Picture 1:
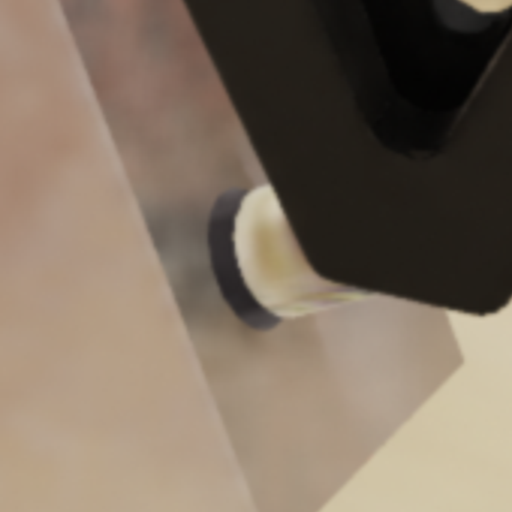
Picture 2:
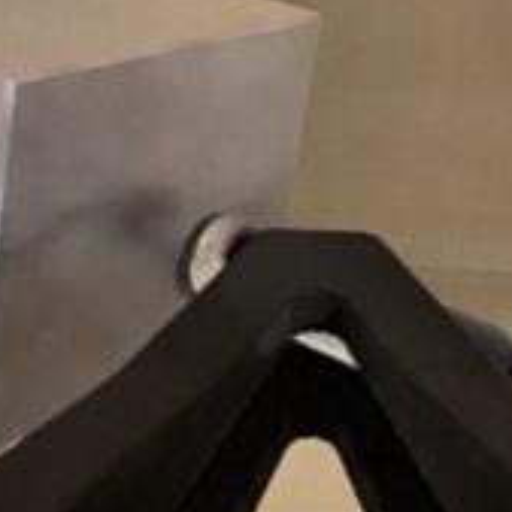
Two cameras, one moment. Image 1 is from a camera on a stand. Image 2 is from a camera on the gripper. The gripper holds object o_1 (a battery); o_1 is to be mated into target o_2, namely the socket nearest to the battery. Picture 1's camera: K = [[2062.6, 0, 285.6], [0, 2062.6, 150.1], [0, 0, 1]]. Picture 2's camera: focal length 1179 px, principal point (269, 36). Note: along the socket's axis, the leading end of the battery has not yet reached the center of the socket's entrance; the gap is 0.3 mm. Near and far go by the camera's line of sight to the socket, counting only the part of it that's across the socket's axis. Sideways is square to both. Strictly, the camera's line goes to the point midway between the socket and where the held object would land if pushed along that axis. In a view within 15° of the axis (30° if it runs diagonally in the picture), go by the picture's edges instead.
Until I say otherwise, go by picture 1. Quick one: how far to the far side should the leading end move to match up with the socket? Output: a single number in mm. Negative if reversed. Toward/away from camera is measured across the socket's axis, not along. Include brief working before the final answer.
Picture 1: leading end at (258, 257), socket at (250, 258)
Picture 2: leading end at (207, 250), socket at (203, 256)
Let g be the gap along the axis, d the offset away from picture 1's camera, and s the offset downward in picture 1
s ≈ 0.0 mm
In picture 1 it looks 0.6 mm out along the axis: 0.85 g + 0.52 d = 0.6
In picture 2 it looks -0.7 mm across the axis (down is positive): -0.95 d - 0.3 s = -0.7
Solving: g = 0.3 mm, d = 0.7 mm
Final answer: -0.7

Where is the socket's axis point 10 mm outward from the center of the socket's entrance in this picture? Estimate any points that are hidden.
(359, 228)

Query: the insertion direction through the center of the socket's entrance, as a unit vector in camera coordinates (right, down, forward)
[-0.83, 0.25, 0.49]

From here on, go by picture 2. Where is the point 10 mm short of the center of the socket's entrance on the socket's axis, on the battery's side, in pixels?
(271, 285)

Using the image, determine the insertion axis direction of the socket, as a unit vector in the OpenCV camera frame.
[-0.83, -0.26, 0.49]

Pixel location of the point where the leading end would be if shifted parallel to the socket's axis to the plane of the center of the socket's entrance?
(205, 250)

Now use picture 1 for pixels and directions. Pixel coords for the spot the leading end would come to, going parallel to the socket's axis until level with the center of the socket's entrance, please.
(255, 257)

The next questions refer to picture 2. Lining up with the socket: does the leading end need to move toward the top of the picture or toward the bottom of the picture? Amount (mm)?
0.7 mm down

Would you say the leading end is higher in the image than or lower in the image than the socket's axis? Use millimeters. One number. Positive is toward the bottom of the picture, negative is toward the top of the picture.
-0.7
